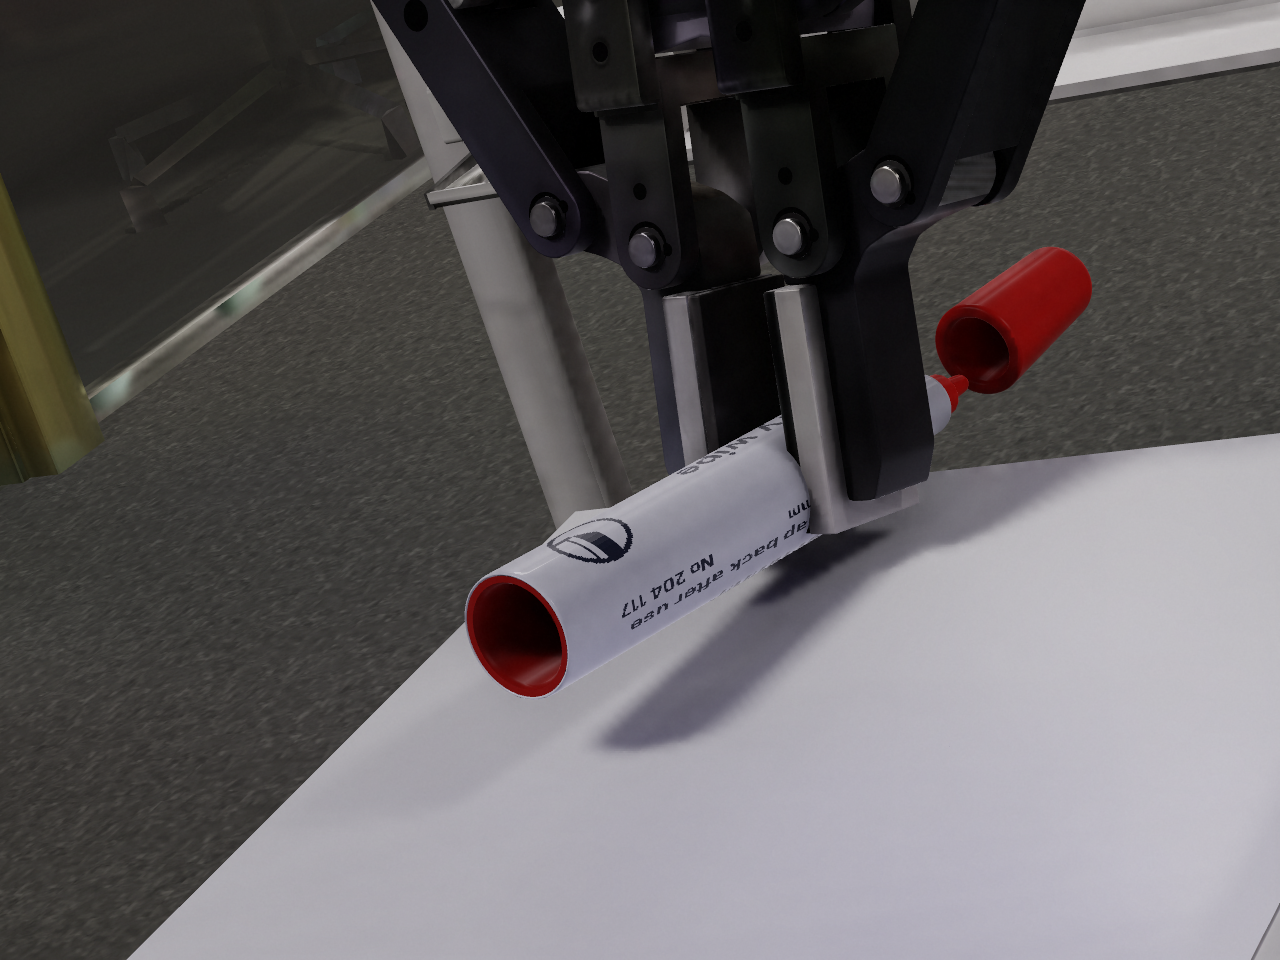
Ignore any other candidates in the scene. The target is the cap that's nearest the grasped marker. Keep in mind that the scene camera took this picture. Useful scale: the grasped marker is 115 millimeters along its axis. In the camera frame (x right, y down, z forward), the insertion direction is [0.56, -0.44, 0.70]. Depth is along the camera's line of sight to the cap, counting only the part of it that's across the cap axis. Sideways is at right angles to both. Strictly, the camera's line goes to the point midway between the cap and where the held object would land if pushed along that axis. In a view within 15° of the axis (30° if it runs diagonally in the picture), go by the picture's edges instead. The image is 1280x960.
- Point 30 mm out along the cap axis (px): (882, 431)
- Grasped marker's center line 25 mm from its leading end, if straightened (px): (889, 447)
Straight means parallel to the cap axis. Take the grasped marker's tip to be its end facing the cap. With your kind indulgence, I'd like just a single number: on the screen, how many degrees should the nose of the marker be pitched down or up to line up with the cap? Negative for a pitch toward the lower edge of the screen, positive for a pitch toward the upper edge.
+7°
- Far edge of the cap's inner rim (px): (955, 369)
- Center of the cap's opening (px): (976, 351)
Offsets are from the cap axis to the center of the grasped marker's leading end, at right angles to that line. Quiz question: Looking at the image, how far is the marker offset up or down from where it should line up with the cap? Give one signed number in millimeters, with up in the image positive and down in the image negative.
-2.5 mm
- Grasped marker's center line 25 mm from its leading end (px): (881, 428)
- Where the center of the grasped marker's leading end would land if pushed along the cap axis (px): (983, 365)
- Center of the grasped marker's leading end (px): (967, 379)
